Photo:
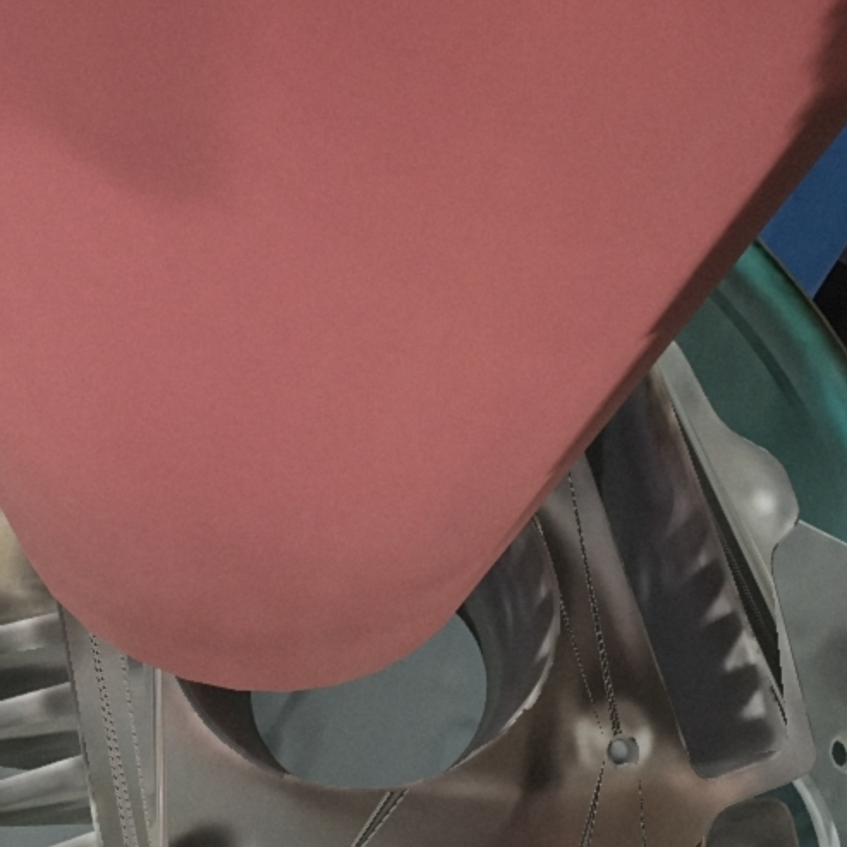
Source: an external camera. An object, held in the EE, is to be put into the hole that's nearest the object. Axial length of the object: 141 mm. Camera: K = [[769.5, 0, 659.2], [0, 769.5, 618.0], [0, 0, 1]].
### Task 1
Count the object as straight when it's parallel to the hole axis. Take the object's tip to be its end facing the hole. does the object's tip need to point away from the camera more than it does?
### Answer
yes
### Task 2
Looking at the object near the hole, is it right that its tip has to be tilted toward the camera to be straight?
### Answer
No
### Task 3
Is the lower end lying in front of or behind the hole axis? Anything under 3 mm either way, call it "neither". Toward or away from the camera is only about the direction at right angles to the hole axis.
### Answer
behind
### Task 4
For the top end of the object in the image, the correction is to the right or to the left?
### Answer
left
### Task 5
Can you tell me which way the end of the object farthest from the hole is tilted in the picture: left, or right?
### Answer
Right
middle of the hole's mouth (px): (378, 603)
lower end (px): (279, 487)
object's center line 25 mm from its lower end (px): (301, 346)
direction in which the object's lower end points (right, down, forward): [-0.48, 0.33, 0.81]
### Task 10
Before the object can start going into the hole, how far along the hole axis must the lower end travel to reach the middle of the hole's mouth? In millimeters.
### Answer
Can't tell exactly when looking along the axis: probably 11 to 23 mm. A side view would settle it.
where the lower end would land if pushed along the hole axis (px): (293, 538)
